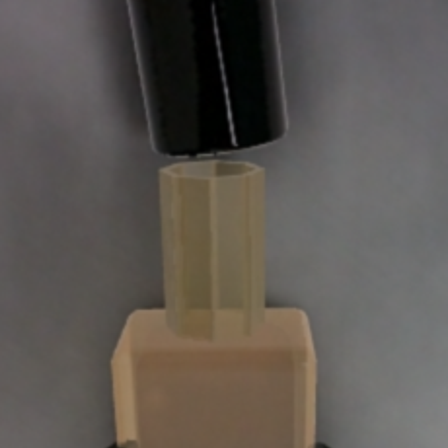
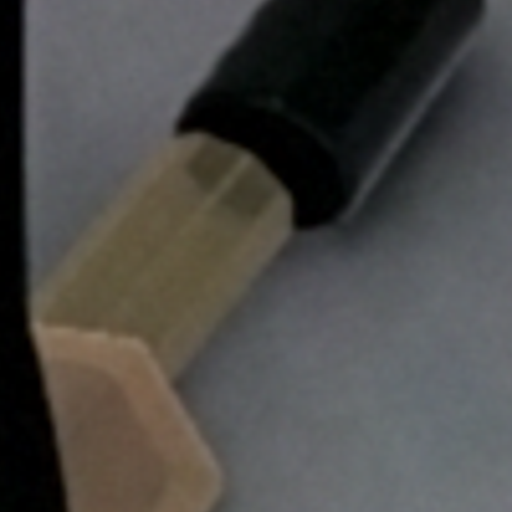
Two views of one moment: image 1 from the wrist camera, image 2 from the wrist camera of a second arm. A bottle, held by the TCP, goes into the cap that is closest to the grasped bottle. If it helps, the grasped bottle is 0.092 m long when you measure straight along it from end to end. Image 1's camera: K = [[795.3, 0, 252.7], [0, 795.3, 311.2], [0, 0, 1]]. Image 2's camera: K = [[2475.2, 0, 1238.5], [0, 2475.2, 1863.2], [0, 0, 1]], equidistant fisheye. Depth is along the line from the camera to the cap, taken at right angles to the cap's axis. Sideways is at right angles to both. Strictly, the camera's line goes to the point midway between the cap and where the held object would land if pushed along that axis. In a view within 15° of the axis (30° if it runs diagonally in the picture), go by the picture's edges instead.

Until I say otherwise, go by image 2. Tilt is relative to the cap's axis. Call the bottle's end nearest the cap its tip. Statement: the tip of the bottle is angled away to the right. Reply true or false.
true

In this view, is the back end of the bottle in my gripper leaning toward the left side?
Yes
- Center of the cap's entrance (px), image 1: (221, 143)
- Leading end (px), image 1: (211, 169)
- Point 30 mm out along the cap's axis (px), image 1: (245, 319)
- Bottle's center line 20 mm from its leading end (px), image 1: (214, 288)
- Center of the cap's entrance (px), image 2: (261, 165)
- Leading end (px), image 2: (226, 188)
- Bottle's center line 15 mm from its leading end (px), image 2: (139, 292)
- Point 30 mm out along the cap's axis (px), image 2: (115, 383)
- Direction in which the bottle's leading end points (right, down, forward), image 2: [0.41, -0.90, 0.13]
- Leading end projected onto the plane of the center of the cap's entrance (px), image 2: (244, 163)
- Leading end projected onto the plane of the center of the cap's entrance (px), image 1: (208, 145)
